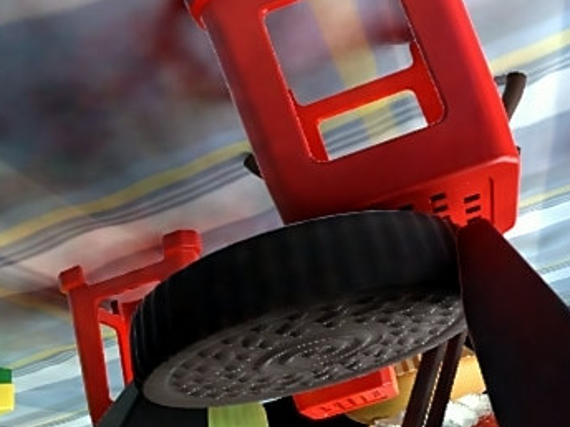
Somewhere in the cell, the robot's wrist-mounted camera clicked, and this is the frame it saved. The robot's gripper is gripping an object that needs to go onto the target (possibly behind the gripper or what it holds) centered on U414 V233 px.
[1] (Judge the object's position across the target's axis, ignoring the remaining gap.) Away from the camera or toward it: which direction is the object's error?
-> Away from the camera.

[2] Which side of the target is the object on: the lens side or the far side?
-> the far side

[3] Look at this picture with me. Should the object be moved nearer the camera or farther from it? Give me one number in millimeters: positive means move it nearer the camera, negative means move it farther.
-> +2.7 mm

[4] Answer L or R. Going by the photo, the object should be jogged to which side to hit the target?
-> R

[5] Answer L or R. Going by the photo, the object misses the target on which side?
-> L

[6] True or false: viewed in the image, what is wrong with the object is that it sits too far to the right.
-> False
